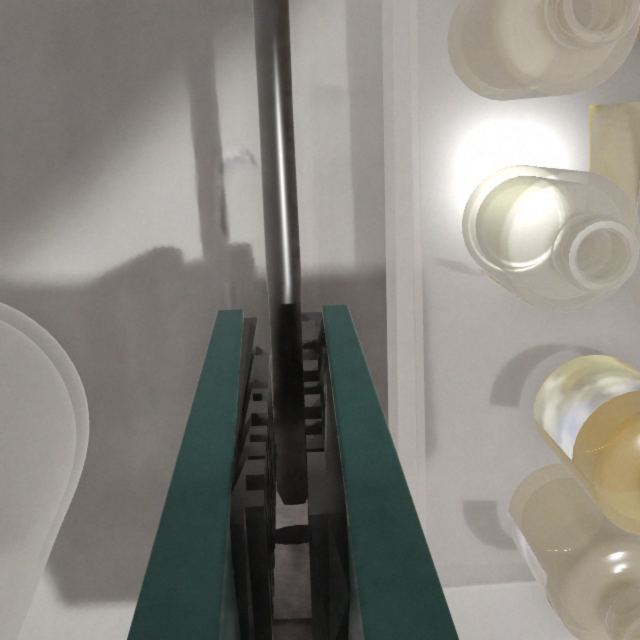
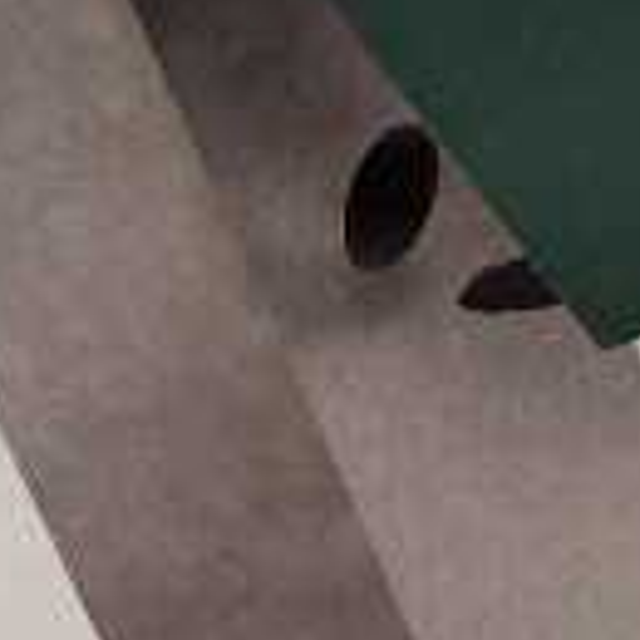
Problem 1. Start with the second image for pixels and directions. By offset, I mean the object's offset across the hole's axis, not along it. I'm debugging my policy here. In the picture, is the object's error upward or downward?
Downward
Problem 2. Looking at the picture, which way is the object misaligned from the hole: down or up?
Down
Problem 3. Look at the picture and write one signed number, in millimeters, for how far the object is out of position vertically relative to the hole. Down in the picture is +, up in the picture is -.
+5.4 mm
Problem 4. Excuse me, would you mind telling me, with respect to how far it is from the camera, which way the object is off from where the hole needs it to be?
Too far from the camera
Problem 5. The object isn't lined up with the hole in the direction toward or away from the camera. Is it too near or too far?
Too far
